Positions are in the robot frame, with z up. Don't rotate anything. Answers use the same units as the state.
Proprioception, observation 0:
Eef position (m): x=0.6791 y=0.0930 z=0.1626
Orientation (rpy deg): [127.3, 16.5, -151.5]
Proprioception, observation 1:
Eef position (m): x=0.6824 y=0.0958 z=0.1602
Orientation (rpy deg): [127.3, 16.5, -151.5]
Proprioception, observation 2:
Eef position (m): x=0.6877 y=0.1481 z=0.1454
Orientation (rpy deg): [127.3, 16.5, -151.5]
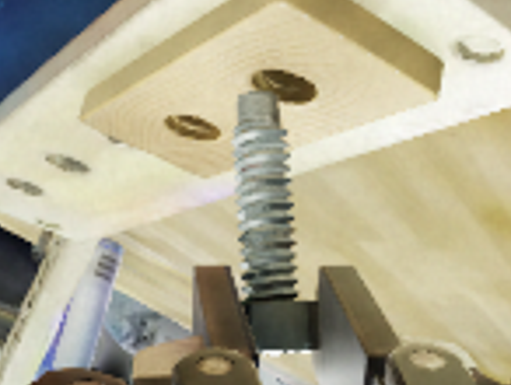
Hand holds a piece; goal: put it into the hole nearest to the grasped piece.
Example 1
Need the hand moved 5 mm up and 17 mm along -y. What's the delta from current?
x=0.0000 y=-0.0170 z=0.0050
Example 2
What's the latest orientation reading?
[127.3, 16.5, -151.5]
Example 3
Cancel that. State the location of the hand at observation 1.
x=0.6824 y=0.0958 z=0.1602
